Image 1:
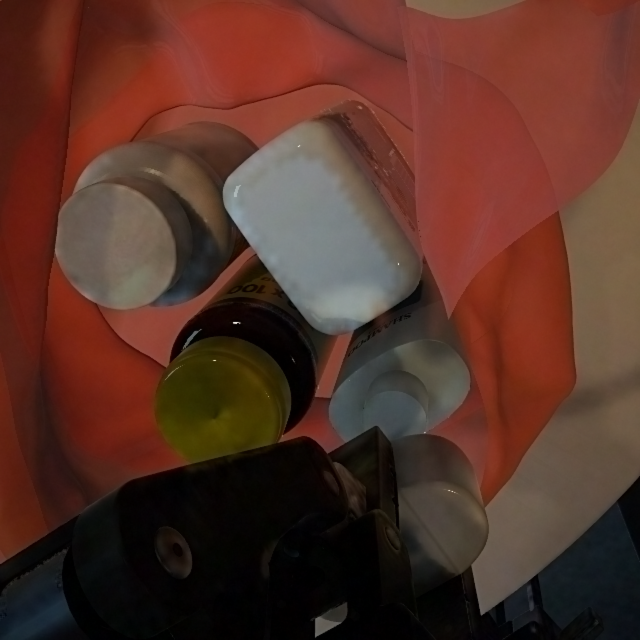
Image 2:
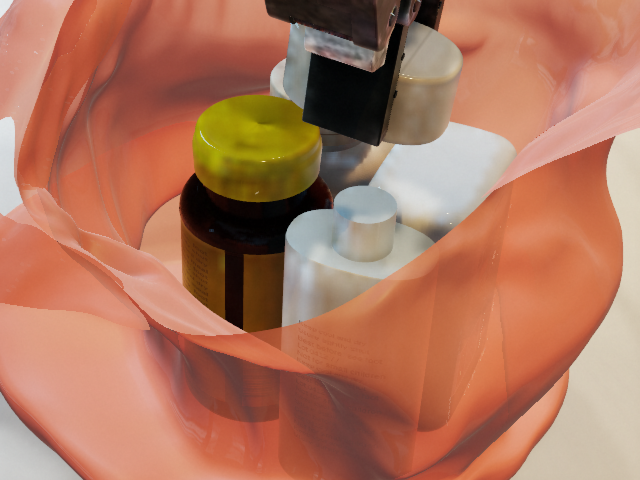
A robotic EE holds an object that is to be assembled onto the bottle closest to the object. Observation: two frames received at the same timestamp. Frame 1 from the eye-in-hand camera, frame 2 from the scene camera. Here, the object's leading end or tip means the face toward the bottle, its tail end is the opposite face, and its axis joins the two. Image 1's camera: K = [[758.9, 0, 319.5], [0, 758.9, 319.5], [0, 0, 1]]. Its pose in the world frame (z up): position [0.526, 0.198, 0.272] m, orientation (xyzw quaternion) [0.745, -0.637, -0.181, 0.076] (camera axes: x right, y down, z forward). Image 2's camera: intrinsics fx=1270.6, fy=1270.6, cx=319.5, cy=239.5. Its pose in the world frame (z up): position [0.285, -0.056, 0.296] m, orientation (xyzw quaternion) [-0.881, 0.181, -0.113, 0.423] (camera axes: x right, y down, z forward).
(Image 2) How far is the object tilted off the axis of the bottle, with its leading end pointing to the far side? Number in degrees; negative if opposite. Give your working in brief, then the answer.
If it were straight, the object would be seen about 58° from end-on
It's seen about 53° from end-on
Its tail end leans 58 - 53 = 5° to the near side, so its leading end points to the far side
Answer: 5

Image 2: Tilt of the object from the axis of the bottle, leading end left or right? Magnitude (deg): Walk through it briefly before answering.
Leading end at (365, 101)
10 mm back along its center line: (371, 70)
If it were straight, that would be at (368, 68)
The difference has a component of 3.4 px right
At about 3.86 px/mm, that's 3.4 / 3.86 = 0.9 mm
Its tail end leans asin(0.9 / 10) = 5° that way, so its leading end points left
Answer: left, 5°

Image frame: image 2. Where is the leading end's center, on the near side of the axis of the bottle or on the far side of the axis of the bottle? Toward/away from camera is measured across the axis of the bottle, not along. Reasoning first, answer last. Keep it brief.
Image 2: leading end at (365, 101), bottle at (365, 204)
Image 1: leading end at (383, 502), bottle at (393, 420)
Let g be the gap along the axis, d the offset away from image 2's camera, and s the offset to the right in image 2
s ≈ -2.2 mm
In image 2 it looks 27.1 mm out along the axis: 0.81 g + 0.59 d = 27.1
In image 1 it looks 1.0 mm across the axis (right is positive): -0.88 d + 0.48 s = 1.0
Solving: g = 35.2 mm, d = -2.3 mm
Answer: near side
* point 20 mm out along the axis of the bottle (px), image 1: (387, 456)
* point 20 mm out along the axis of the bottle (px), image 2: (370, 145)
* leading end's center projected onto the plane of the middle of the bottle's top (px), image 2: (357, 208)
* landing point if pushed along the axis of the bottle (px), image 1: (395, 430)

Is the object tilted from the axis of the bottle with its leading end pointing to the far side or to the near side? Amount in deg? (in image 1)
far side, 2°

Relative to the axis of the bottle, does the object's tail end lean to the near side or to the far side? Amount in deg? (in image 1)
near side, 2°

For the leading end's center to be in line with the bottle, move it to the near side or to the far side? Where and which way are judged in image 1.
near side

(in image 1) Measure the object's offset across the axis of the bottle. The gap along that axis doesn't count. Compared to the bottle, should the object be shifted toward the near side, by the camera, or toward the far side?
Toward the near side, 3.1 mm.
